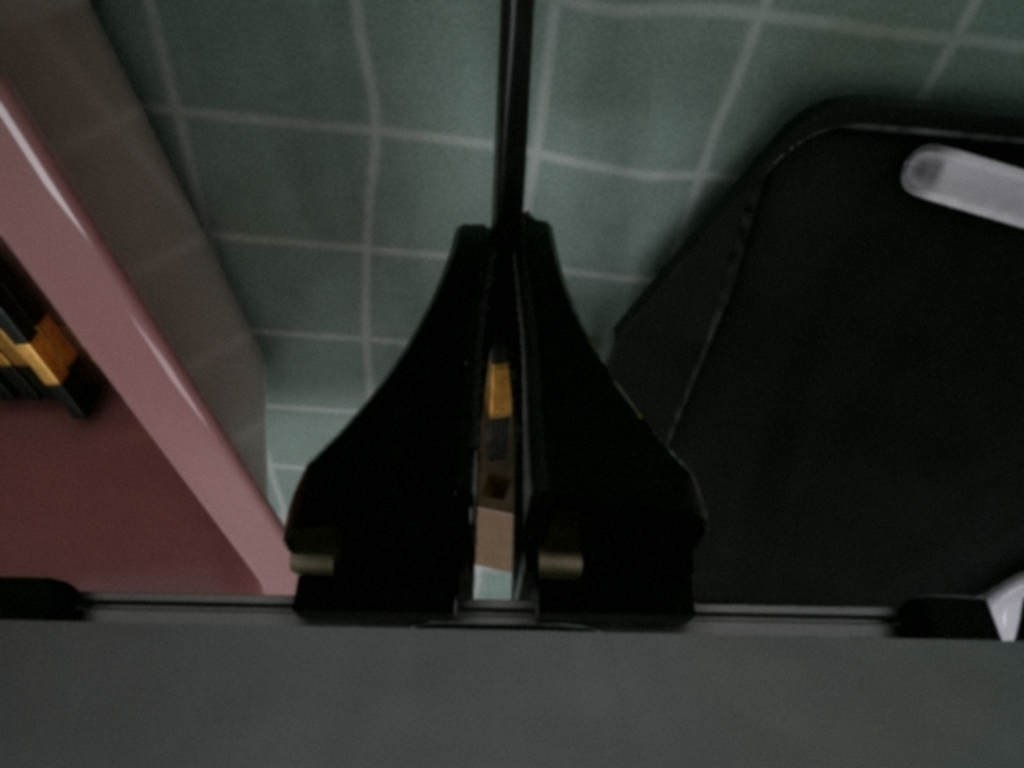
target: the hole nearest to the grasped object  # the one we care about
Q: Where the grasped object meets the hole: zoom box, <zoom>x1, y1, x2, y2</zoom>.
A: <zoom>410, 350, 580, 520</zoom>
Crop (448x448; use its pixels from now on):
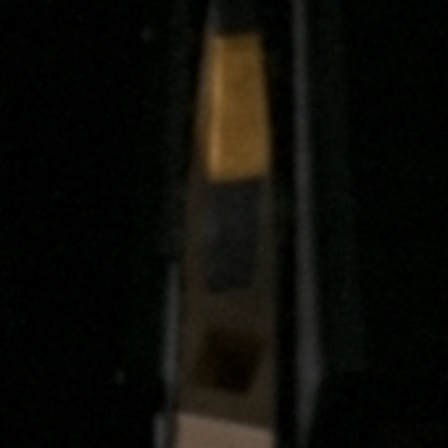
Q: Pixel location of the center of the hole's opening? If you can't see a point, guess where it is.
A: (227, 360)
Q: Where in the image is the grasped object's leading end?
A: (225, 271)
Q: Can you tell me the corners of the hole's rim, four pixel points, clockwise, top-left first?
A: (207, 324), (269, 336), (248, 397), (185, 384)
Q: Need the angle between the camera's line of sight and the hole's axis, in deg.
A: 35
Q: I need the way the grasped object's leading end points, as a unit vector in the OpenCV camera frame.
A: [-0.05, 0.70, 0.71]
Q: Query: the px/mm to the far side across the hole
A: 8.1
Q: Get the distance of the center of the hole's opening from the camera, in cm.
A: 18.5 cm
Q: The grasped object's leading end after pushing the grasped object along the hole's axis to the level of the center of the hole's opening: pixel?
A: (232, 318)
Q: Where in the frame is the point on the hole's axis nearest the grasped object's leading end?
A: (220, 313)
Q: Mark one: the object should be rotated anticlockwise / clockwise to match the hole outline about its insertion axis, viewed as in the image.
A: clockwise
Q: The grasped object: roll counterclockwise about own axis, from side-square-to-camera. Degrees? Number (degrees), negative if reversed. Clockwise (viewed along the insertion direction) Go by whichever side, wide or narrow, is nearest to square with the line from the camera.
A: 15
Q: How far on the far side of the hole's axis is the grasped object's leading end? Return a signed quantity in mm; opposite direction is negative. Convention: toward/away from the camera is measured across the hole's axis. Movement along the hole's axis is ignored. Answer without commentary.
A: 5.1
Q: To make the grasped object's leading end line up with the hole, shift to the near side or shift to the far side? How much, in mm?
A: 5.1 mm to the near side
